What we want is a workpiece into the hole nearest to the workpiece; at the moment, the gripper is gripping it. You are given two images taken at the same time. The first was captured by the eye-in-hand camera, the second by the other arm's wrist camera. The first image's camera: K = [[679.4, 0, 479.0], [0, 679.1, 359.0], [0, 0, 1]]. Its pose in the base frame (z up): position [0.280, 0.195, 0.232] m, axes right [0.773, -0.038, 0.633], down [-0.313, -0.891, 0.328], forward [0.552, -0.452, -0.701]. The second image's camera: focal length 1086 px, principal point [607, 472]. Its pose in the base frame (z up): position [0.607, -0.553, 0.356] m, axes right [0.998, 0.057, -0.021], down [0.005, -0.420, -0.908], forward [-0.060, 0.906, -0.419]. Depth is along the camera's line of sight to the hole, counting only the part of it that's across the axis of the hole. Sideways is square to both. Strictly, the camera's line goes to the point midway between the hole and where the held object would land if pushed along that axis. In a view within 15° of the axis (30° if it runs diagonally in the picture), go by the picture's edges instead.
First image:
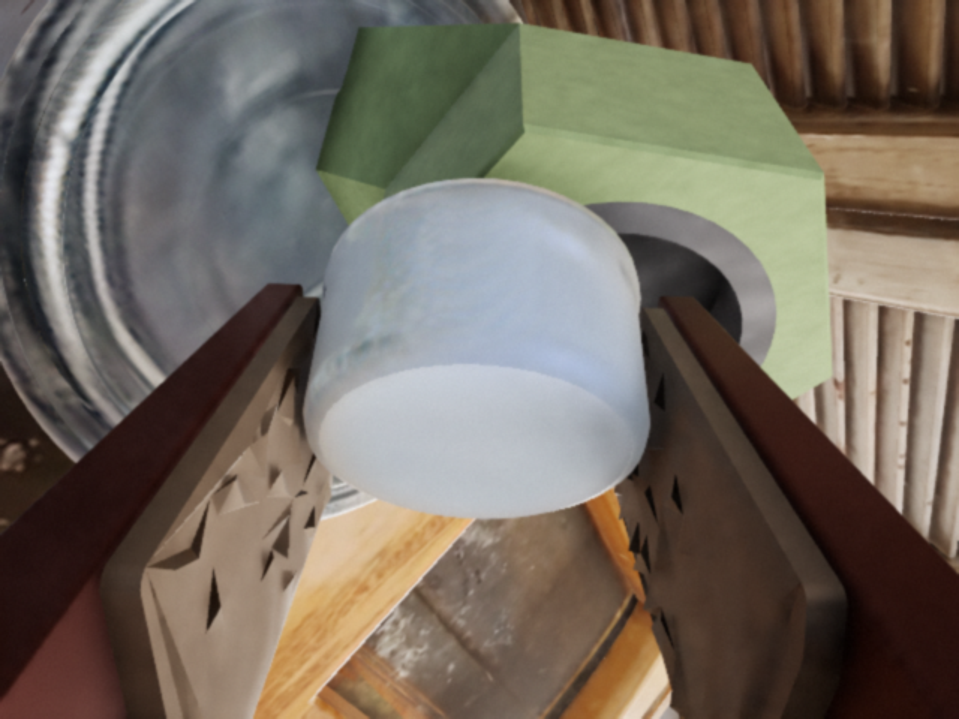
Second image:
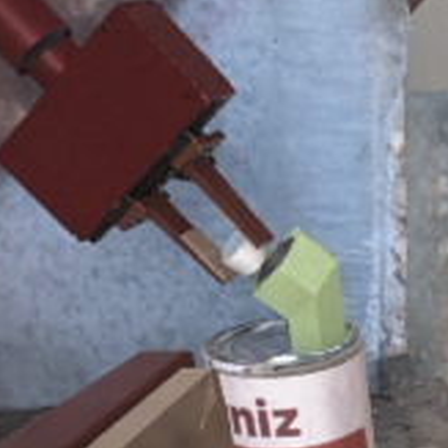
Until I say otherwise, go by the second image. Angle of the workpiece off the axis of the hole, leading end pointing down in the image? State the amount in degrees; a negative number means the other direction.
-4
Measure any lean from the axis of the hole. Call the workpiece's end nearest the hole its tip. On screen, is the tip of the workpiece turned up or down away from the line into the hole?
up
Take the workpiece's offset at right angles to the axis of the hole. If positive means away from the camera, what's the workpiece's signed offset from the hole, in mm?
+17.8 mm
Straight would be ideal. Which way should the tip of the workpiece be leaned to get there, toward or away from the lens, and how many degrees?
Toward the lens, 8°
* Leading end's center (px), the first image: [481, 302]
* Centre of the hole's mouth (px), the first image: [601, 347]
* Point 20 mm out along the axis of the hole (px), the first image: [621, 483]
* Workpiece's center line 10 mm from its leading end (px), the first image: [478, 383]
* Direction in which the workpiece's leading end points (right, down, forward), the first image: [0.03, -0.80, 0.60]
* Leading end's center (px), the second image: [255, 258]
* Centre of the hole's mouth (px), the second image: [275, 259]
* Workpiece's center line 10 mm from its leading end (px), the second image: [243, 249]
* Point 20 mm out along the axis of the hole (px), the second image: [250, 240]
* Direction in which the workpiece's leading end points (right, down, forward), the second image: [0.64, 0.42, 0.64]
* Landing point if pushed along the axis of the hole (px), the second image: [264, 264]
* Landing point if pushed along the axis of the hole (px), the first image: [483, 260]
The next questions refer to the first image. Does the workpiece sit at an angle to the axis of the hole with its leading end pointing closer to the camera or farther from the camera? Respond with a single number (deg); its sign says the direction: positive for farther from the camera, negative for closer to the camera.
-9
